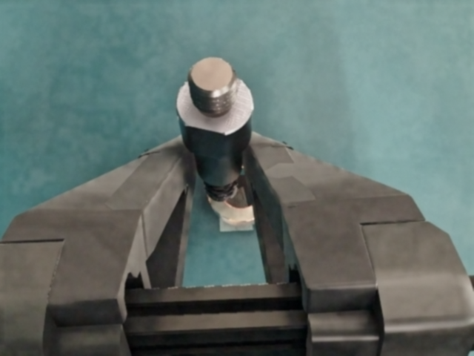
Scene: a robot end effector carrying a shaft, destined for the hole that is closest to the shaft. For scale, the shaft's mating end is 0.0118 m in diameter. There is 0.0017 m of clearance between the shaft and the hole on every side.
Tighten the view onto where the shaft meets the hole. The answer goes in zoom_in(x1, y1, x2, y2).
zoom_in(170, 140, 290, 260)
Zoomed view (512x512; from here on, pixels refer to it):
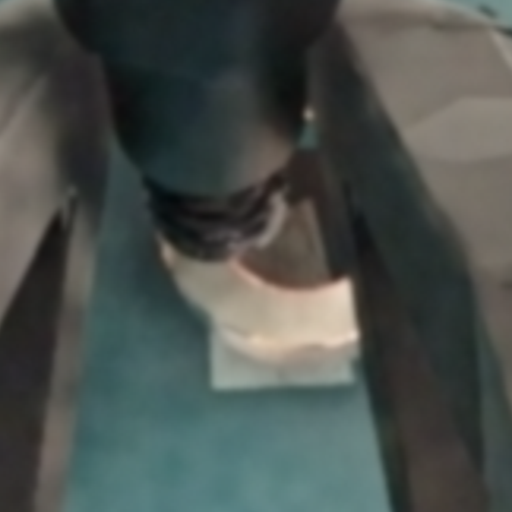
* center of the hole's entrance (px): [301, 202]
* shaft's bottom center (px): [219, 206]
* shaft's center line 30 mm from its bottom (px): [205, 37]
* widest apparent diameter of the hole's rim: 180 px
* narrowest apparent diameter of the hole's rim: 173 px
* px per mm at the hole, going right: 11.7
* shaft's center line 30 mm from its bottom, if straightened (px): [186, 102]
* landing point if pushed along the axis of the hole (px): [222, 216]
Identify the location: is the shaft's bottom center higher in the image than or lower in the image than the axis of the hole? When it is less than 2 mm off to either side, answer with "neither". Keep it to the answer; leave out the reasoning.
neither
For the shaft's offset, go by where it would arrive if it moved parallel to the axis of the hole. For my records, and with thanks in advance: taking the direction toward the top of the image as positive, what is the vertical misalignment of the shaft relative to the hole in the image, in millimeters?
-1.1 mm
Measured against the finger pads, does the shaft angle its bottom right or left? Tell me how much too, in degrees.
left, 0.6°
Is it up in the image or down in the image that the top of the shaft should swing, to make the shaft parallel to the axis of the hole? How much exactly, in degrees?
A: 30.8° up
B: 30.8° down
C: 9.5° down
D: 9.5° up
C
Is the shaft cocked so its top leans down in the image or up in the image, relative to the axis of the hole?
up
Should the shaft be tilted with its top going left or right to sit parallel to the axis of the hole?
left
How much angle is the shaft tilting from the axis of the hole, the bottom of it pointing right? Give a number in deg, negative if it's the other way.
-2.3
